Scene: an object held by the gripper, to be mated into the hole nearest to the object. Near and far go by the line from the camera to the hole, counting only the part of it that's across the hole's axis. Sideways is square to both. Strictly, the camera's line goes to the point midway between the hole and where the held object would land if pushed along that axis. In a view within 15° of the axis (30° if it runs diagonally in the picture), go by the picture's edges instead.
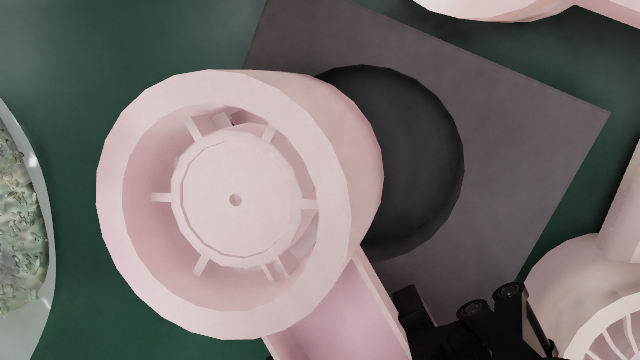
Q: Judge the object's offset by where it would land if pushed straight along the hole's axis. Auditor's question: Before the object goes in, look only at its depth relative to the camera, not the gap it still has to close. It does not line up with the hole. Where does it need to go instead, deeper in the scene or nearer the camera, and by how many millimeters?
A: Nearer the camera, 9 mm

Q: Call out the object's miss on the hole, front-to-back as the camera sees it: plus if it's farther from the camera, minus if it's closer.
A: +9 mm

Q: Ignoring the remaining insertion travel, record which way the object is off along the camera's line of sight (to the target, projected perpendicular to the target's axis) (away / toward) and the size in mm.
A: Away, 9 mm

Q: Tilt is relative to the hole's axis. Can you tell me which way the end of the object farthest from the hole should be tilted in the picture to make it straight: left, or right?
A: Right

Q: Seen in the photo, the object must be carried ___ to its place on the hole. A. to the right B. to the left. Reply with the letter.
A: A

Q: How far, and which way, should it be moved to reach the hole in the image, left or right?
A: 20 mm right

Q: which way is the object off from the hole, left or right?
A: left
